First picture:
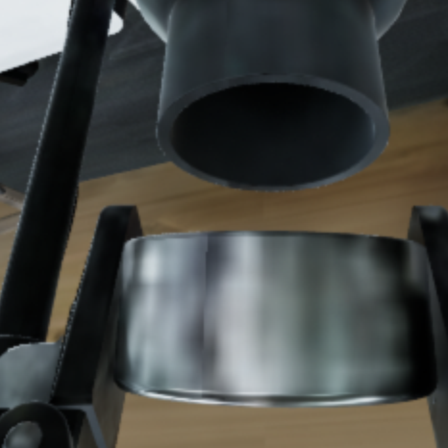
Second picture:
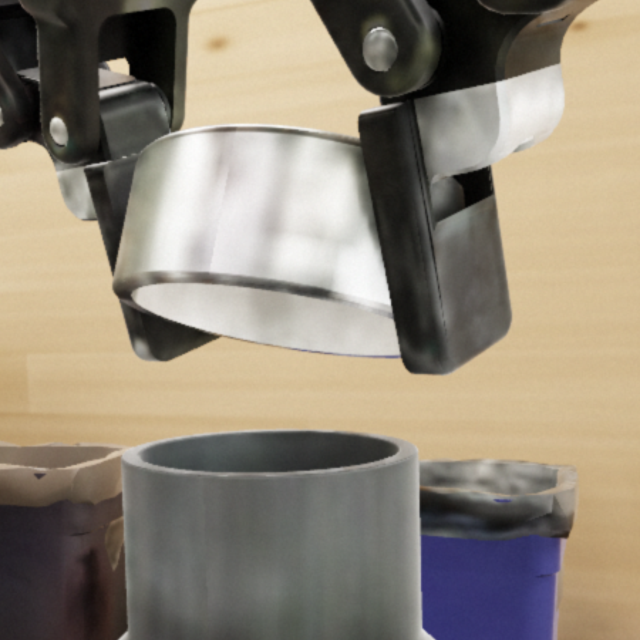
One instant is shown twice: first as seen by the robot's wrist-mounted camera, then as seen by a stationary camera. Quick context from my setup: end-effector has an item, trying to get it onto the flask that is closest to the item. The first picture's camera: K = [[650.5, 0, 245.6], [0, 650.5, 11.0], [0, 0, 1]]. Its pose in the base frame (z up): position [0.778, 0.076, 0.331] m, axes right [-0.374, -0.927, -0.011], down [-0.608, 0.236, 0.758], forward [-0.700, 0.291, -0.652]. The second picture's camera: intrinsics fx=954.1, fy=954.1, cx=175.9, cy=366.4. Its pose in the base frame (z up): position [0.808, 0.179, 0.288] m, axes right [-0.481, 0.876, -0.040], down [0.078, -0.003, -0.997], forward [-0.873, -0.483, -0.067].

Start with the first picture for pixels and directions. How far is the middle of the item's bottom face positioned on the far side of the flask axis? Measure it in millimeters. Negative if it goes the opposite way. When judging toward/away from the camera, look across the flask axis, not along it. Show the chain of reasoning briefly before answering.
The first picture: leading end at [273, 245], flask at [272, 141]
The second picture: leading end at [278, 322], flask at [267, 448]
Let g be the gap along the axis, d the offset away from the first picture's camera, and s the offset to the right in the first picture
s ≈ -0.1 mm
In the first picture it looks 19.6 mm out along the axis: 0.87 g + 0.49 d = 19.6
In the second picture it looks 2.5 mm across the axis (right is positive): 0.69 d - 0.73 s = 2.5
Solving: g = 20.5 mm, d = 3.5 mm
=> +3.5
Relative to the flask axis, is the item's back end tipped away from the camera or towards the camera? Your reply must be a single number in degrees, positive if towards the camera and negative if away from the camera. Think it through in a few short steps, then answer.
If it were straight, the item would be seen about 69° from end-on
It's seen about 85° from end-on
Its back end leans 85 - 69 = 16° away from the camera, so its leading end points towards the camera
=> -16
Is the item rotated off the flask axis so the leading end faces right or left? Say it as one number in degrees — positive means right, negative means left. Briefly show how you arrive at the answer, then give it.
Leading end at [273, 245]
20 mm back along its center line: [274, 364]
If it were straight, that would be at [275, 362]
The difference has a component of 1.5 px left
At about 5.74 px/mm, that's 1.5 / 5.74 = 0.3 mm
Its back end leans asin(0.3 / 20) = 1° that way, so its leading end points right
=> +1
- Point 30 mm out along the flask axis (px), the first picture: [275, 291]
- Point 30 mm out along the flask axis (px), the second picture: [261, 265]
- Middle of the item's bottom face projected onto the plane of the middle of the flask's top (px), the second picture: [282, 446]
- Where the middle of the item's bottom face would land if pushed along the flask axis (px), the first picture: [272, 149]
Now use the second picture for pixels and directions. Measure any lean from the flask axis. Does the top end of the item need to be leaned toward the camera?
Yes
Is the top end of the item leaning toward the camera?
No
